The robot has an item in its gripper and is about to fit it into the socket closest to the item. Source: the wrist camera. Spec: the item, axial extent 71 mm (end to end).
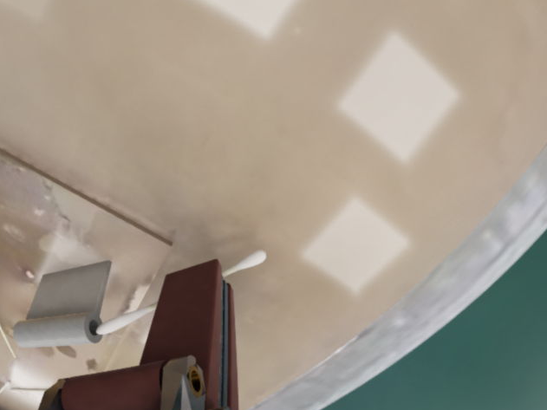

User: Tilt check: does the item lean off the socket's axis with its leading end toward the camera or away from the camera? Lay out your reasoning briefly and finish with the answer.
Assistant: If it were straight, the item would be seen about 53° from end-on
It's seen about 69° from end-on
Its rear end leans 69 - 53 = 16° away from the camera, so its leading end points toward the camera
Answer: toward
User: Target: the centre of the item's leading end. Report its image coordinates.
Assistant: (96, 332)
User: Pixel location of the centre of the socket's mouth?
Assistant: (93, 327)
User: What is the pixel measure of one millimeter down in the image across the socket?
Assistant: 2.6
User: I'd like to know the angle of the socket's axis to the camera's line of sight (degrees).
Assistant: 53°
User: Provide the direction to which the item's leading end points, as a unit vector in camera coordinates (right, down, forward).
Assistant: [-0.90, 0.44, 0.04]
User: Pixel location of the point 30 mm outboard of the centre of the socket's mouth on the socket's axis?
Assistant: (162, 319)
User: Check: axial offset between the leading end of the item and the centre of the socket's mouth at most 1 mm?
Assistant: yes
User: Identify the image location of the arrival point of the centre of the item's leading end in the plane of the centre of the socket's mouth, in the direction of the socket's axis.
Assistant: (95, 332)
